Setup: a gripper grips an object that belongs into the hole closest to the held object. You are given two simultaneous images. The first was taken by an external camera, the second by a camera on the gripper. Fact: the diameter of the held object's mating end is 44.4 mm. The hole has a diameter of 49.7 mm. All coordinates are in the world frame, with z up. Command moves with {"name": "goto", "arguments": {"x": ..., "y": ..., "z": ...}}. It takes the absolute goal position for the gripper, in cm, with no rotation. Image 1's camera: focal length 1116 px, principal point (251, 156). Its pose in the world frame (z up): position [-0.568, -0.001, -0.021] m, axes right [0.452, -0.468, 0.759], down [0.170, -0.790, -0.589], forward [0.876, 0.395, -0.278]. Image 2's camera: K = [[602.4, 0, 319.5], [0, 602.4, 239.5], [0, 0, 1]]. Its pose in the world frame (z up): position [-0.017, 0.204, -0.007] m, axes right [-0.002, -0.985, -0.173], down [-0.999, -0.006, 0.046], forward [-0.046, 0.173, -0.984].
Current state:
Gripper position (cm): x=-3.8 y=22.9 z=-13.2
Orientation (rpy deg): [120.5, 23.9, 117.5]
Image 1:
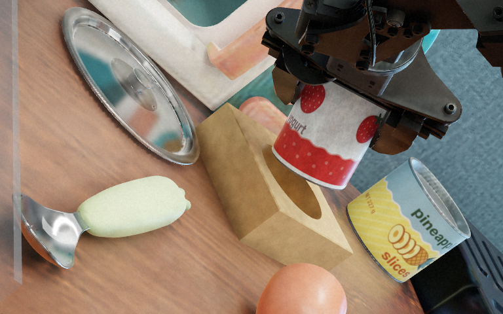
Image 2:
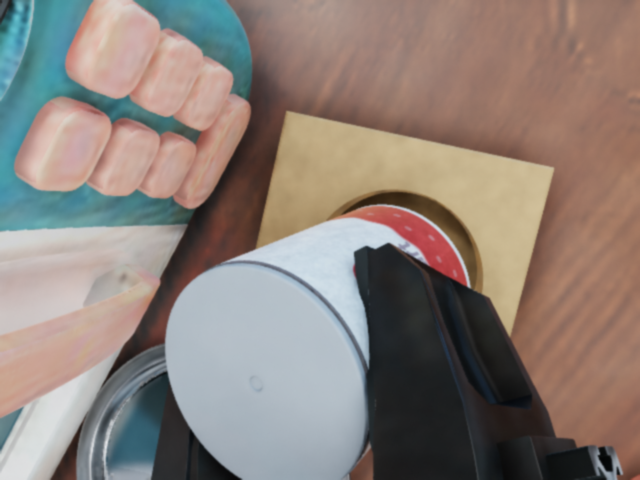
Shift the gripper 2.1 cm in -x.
{"name": "goto", "arguments": {"x": -5.9, "y": 22.9, "z": -13.2}}
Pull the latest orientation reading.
[120.5, 23.9, 117.5]
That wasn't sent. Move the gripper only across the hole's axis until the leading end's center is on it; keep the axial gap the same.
{"name": "goto", "arguments": {"x": -3.7, "y": 22.9, "z": -13.2}}
